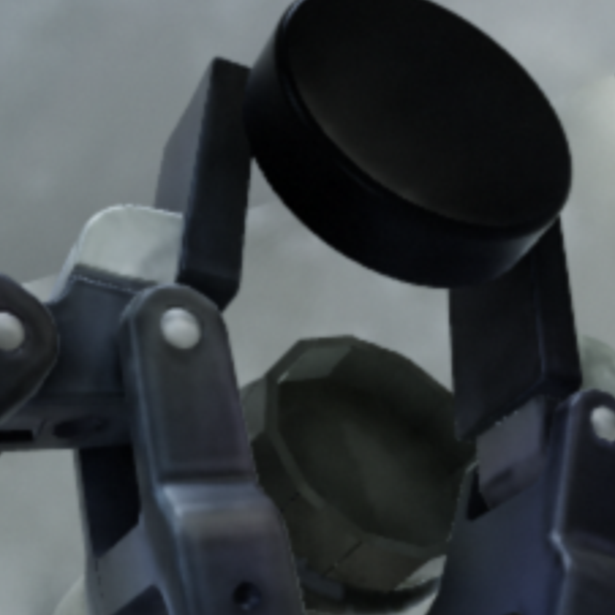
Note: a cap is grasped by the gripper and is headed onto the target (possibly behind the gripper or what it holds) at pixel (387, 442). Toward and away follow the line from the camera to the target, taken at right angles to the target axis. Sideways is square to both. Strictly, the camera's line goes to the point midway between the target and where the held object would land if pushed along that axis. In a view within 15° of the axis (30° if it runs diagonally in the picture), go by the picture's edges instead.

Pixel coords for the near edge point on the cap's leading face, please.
[308, 232]

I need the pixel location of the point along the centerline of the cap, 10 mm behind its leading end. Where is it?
[427, 105]

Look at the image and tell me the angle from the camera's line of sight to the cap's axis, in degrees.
52 degrees

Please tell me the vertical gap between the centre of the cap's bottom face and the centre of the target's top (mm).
31 mm

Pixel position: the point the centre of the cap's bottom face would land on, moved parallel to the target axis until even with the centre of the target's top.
[285, 293]

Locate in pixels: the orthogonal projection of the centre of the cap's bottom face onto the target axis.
[515, 308]

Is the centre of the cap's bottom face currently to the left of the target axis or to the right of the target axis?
Left

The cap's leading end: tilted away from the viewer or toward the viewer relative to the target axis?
Away

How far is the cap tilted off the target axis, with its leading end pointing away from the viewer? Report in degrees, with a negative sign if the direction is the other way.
+10

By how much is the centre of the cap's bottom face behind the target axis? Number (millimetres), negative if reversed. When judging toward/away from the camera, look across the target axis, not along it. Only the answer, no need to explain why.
+11

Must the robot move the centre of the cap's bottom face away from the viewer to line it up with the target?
No
